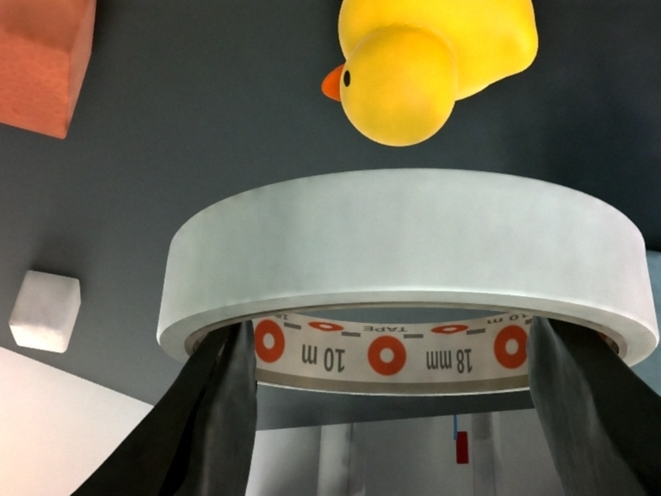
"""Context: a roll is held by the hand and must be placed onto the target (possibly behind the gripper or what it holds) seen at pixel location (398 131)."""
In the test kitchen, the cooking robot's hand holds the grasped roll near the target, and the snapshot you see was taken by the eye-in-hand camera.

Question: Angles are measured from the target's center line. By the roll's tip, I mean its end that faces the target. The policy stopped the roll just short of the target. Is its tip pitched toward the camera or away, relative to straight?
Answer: Its tip is pitched toward the camera.
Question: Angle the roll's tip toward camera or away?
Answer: away
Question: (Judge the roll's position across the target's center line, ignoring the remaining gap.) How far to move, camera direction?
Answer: 2.5 mm away from the camera.
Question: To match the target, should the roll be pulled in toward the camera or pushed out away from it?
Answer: Pushed out
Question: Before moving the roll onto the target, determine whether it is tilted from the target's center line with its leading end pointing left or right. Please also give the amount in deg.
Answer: 1° left
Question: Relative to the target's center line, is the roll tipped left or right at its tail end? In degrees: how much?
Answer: 1° right
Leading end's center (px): (397, 273)
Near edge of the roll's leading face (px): (400, 161)
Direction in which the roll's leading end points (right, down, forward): [0.04, -0.93, 0.37]
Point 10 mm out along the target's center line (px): (397, 165)
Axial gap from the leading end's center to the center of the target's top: 39.0 mm
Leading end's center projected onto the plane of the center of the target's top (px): (399, 124)
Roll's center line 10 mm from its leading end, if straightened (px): (396, 318)
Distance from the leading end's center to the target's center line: 2.5 mm
